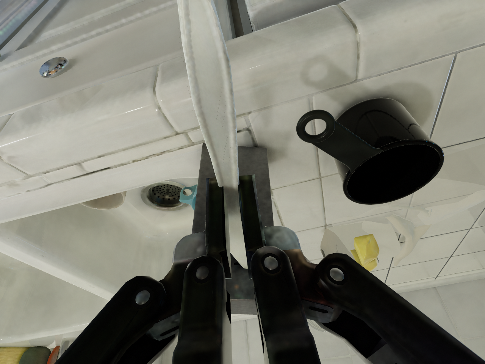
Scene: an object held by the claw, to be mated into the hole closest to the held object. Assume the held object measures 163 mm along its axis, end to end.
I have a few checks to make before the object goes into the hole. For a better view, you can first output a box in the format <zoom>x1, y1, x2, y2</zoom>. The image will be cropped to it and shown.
<zoom>200, 220, 300, 320</zoom>
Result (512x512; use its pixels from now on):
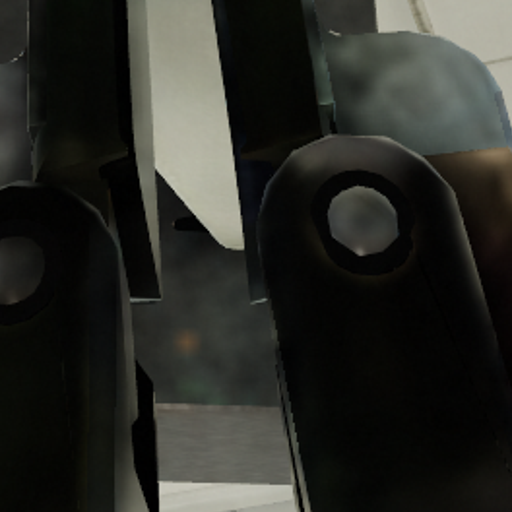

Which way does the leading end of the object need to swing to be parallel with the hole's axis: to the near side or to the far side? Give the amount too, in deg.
4 degrees to the near side

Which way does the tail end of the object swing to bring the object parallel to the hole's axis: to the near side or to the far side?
far side

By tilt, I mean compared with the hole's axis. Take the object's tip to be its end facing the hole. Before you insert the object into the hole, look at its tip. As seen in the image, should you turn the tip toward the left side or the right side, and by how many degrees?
The left side, 10 degrees

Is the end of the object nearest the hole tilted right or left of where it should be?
right

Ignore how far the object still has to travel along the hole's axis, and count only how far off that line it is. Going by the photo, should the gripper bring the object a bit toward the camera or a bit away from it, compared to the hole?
A bit away from the camera, 3 mm.

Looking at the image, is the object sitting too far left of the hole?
No

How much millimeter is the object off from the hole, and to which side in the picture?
4 mm to the right

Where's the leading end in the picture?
[241, 248]

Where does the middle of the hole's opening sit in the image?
[215, 223]

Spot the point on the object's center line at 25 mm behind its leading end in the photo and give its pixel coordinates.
[226, 162]

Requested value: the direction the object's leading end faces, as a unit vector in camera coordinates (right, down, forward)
[0.08, 0.63, 0.77]

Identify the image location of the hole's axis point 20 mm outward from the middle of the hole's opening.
[233, 153]

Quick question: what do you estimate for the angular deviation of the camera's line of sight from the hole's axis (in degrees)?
25

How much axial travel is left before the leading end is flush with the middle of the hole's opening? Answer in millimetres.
3 mm

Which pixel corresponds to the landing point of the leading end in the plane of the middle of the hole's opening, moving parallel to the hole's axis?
[238, 257]

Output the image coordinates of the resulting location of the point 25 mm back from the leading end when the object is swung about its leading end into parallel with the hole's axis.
[268, 158]
